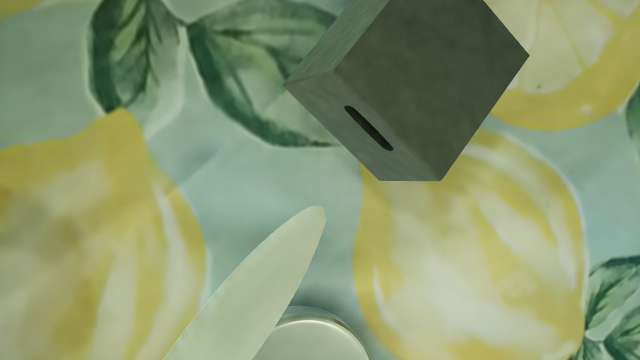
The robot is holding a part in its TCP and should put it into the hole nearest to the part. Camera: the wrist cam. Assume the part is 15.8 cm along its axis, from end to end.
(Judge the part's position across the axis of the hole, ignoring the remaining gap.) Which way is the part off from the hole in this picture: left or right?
right
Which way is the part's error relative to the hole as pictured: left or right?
Right
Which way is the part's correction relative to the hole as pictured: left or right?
Left
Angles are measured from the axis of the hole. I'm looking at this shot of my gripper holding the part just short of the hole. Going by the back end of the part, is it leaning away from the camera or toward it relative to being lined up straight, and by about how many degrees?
Toward the camera, 12°
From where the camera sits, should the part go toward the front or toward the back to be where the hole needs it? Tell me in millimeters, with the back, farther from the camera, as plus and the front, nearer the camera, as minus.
+3 mm
